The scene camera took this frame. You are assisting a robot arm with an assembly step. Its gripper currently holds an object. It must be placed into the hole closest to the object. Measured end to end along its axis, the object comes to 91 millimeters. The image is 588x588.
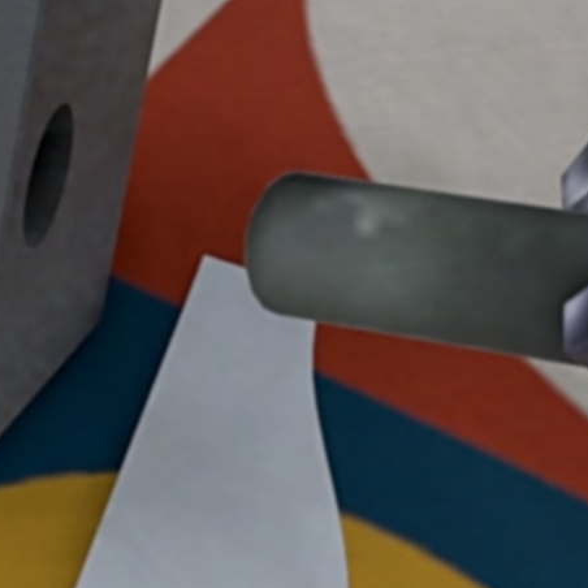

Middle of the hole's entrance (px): (49, 176)
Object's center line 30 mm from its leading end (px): (530, 281)
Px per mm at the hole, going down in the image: 8.8
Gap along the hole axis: 22.9 mm
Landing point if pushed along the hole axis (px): (52, 187)
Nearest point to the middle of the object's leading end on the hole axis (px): (246, 226)
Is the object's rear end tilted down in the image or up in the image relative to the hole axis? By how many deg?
Up, 5°
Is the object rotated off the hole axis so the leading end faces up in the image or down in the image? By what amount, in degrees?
Down, 5°
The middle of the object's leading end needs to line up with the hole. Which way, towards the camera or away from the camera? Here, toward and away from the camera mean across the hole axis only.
Towards
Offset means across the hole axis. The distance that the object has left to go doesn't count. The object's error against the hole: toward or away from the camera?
Away
